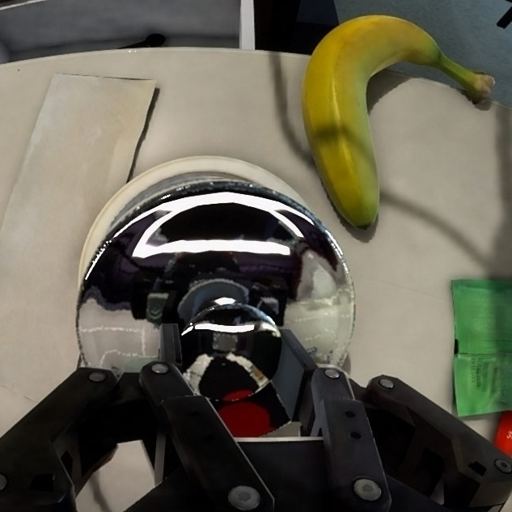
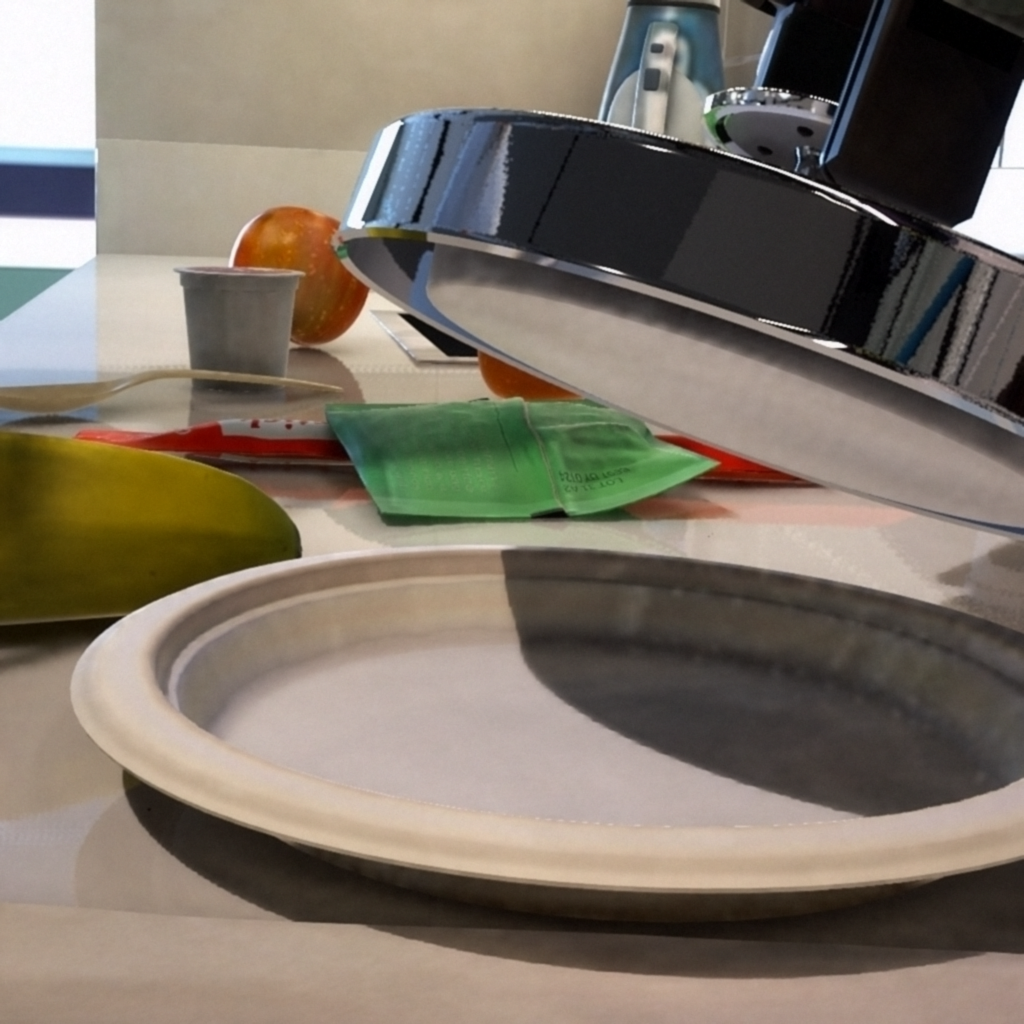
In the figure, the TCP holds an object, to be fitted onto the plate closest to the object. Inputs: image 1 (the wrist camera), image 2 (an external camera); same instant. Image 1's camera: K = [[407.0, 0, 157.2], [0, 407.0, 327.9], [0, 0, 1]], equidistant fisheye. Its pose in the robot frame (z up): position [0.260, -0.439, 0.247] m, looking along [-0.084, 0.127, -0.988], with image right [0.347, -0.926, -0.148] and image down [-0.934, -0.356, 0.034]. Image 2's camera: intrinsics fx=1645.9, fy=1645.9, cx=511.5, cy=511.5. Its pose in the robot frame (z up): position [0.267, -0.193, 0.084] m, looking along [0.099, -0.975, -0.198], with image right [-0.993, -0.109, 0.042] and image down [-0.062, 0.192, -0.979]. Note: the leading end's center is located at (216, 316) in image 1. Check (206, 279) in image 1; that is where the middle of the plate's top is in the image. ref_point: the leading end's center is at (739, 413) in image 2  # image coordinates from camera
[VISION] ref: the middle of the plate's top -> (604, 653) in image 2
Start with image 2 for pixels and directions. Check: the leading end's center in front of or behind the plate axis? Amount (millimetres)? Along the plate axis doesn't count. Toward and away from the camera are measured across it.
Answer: behind, 13.0 mm
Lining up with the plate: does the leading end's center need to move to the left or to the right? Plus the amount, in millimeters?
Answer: left, 17.6 mm
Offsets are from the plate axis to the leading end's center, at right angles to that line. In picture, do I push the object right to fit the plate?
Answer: No
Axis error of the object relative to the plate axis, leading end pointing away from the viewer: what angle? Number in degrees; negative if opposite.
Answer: -15
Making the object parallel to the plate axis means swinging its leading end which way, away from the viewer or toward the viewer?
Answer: away
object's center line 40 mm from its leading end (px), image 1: (229, 353)
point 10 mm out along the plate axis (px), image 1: (205, 277)
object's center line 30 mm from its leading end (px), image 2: (808, 226)
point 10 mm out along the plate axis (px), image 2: (608, 587)
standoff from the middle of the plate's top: 34.7 mm
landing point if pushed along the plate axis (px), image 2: (723, 637)
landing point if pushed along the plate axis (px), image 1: (216, 316)
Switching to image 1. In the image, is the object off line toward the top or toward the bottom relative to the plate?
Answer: Toward the bottom
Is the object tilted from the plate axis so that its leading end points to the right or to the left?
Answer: left
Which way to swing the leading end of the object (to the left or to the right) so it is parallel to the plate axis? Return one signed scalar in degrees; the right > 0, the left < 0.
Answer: 8
